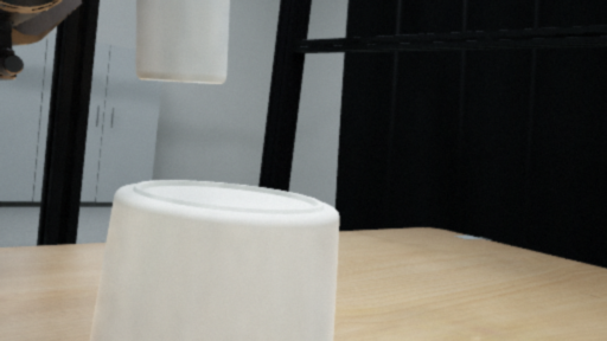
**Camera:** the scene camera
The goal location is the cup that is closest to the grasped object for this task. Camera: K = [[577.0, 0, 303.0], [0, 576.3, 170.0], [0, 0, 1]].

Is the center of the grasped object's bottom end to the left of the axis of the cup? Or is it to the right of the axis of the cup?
left
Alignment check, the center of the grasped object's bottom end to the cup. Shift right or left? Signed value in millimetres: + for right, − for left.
17
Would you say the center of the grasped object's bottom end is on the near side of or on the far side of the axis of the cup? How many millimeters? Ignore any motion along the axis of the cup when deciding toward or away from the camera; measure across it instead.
Can't tell exactly from this view: probably between 13 mm to the near side and 2 mm to the near side. I'd look again from closer, or from another side.
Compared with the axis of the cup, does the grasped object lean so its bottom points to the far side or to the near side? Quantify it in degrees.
3.8° to the far side
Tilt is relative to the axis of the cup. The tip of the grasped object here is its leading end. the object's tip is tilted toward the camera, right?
no
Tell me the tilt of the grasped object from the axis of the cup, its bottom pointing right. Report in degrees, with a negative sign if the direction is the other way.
3.9
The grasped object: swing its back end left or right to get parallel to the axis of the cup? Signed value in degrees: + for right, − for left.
3.9
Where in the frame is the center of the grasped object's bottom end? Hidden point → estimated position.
[181, 81]
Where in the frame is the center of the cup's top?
[230, 198]
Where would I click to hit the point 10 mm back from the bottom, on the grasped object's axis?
[182, 44]
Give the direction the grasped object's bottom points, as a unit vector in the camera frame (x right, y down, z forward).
[-0.06, 0.99, 0.14]
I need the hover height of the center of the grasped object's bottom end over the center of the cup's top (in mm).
32
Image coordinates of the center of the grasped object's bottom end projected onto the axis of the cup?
[242, 90]
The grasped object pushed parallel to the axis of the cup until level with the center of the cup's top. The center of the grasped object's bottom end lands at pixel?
[170, 196]
